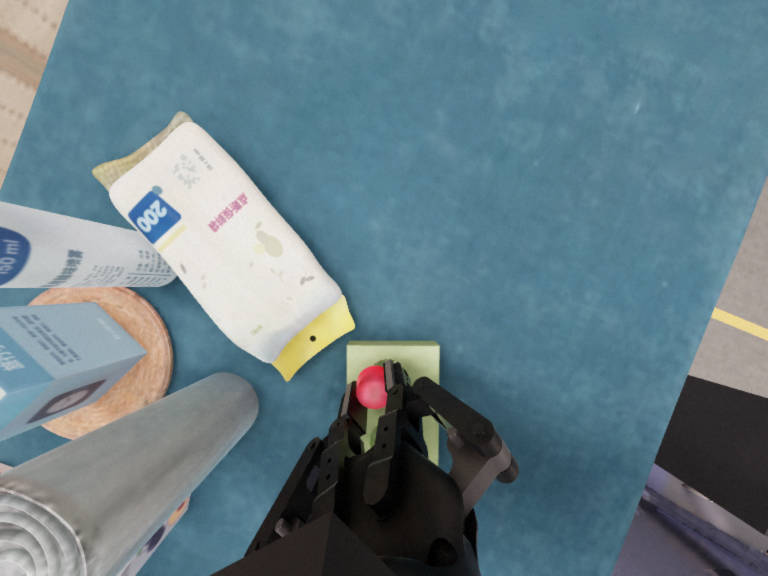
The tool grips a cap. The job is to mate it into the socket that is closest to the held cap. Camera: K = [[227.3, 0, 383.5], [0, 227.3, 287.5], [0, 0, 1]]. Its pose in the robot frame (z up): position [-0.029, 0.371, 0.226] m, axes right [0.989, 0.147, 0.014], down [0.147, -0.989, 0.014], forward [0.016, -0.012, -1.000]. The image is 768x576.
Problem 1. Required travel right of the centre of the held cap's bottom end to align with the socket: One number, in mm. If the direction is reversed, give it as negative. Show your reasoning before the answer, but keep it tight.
Leading end at [375, 381], socket at [387, 376]
Gap along the axis ≈ 17.6 mm
Pushed straight in, it lands at [375, 373]
Its miss has a component of 11.3 px left
Scale that way ≈ 1.09 px/mm
Offset = 11.3 / 1.09 = 10.4 mm
Final answer: 10.4

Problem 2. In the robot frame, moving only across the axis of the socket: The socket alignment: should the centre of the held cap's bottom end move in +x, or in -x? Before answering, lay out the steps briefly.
Move right ≈ 10.3 mm, along [0.99, 0.15, 0.00]
Move away from the camera ≈ 3.1 mm, along [0.15, -0.99, 0.00]
x: 10.3 × 0.99 + 3.1 × 0.15 = 10.7 mm
Final answer: +x

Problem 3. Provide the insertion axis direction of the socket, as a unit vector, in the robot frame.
[0.00, 0.00, -1.00]

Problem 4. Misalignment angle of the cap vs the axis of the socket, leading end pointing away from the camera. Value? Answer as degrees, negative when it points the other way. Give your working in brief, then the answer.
Leading end at [375, 381]
10 mm back along its center line: [375, 389]
If it were straight, that would be at [374, 386]
The difference has a component of 2.9 px away from the camera
At about 1.25 px/mm, that's 2.9 / 1.25 = 2.3 mm
Its back end leans asin(2.3 / 10) = 13° that way, so its leading end points towards the camera
Final answer: -13

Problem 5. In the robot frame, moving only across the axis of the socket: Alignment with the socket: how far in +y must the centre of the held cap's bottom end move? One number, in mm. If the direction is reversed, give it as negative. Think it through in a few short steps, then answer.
Move right ≈ 10.3 mm, along [0.99, 0.15, 0.00]
Move away from the camera ≈ 3.1 mm, along [0.15, -0.99, 0.00]
y: 10.3 × 0.15 + 3.1 × -0.99 = -1.5 mm
Final answer: -1.5

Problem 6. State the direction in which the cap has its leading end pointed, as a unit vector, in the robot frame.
[-0.05, 0.23, -0.97]

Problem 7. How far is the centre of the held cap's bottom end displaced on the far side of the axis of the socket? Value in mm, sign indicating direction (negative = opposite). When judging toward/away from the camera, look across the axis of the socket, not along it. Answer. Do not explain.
-3.1

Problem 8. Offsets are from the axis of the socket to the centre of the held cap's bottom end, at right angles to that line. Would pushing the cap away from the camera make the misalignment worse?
No

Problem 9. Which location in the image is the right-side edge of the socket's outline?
[404, 376]

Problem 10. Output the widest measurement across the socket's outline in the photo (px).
35

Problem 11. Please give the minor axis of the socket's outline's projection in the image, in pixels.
35

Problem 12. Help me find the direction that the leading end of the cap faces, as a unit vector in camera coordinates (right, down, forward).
[-0.03, -0.25, 0.97]

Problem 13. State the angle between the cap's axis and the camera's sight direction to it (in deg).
37
